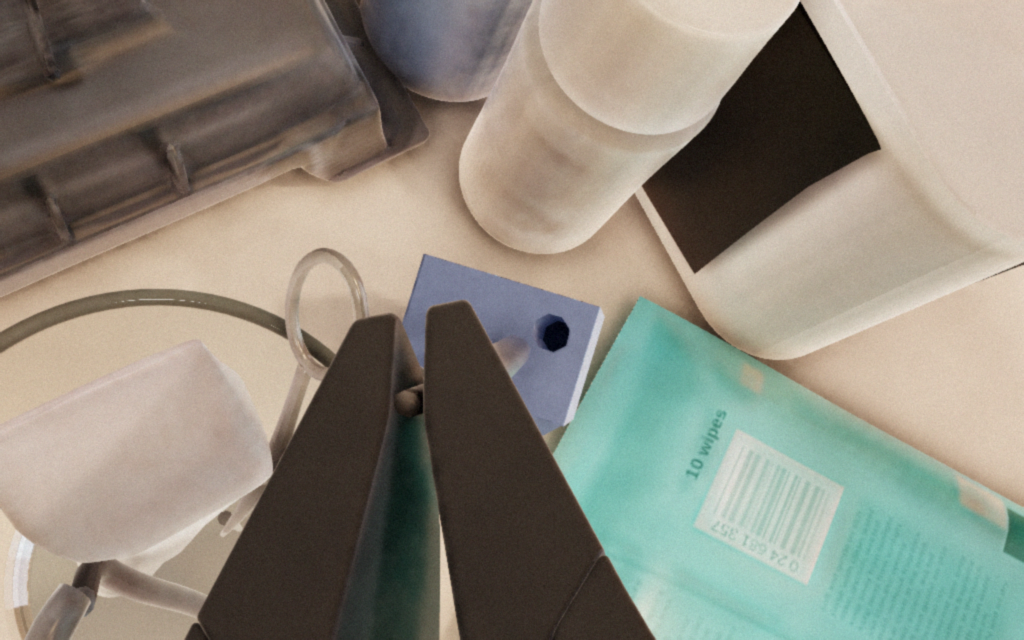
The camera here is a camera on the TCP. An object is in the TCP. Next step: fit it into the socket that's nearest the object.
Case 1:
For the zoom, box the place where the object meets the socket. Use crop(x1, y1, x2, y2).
crop(460, 260, 640, 440)
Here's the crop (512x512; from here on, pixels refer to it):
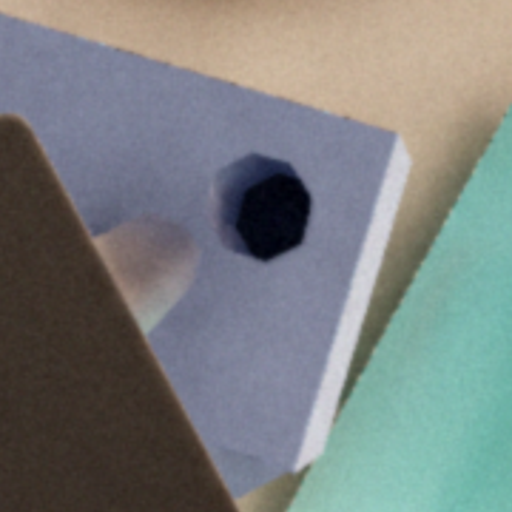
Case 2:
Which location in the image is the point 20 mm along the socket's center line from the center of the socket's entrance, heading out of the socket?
(235, 194)
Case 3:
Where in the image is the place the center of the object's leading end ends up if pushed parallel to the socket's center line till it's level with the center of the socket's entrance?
(162, 256)
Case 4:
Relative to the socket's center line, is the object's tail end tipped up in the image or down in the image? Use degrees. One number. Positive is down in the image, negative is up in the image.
4.1
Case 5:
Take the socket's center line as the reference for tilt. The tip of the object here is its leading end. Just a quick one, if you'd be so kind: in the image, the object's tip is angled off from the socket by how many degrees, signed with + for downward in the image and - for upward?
-4.1°
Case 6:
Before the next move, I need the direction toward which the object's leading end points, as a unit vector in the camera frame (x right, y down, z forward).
[0.08, -0.02, 1.00]
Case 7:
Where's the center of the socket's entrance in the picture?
(259, 207)
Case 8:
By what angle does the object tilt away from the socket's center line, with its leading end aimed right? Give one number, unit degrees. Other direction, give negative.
-1.1
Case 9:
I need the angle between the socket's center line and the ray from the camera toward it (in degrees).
4.5°
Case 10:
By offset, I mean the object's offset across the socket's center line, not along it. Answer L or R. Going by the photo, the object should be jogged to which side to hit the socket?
R
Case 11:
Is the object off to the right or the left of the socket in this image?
The left
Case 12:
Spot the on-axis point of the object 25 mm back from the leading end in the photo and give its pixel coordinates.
(118, 276)
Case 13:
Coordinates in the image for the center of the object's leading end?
(155, 254)
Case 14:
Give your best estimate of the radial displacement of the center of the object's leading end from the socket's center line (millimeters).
7 mm
